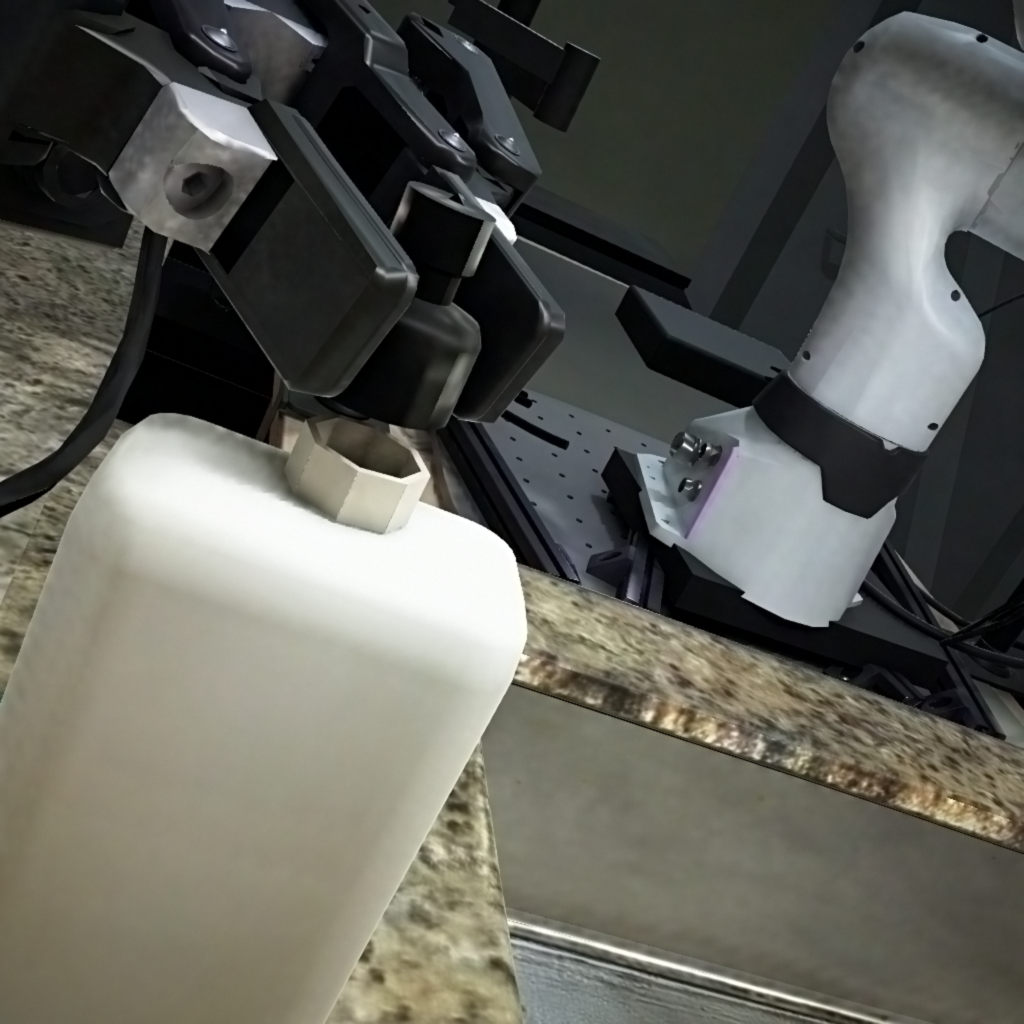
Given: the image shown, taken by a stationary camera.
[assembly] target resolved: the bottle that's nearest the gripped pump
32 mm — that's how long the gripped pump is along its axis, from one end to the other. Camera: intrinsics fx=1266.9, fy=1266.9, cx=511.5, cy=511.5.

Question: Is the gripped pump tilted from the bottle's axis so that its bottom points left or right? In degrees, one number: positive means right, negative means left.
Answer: 1

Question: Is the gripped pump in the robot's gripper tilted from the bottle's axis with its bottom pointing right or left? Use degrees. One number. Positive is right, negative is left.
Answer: 1

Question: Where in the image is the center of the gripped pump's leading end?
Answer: (372, 395)

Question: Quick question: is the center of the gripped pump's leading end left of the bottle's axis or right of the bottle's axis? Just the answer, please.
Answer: Left

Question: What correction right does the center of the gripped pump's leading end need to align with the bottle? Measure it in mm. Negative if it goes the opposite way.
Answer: 2.6

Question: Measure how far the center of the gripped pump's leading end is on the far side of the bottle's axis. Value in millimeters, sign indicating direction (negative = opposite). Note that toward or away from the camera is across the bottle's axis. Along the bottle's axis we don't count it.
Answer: 1.3

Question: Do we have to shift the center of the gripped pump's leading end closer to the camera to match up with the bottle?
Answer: Yes

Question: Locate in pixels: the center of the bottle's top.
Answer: (368, 447)

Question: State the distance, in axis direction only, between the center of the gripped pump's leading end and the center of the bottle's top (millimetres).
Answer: 7.1 mm

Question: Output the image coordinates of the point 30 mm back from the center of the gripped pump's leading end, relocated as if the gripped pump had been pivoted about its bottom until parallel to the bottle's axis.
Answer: (457, 206)

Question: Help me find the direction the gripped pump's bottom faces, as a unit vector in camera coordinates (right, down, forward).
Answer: [-0.41, 0.85, 0.35]

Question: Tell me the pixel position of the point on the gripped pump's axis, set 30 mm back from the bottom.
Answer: (453, 203)

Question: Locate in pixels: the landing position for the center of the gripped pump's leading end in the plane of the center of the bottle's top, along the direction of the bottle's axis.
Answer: (353, 437)
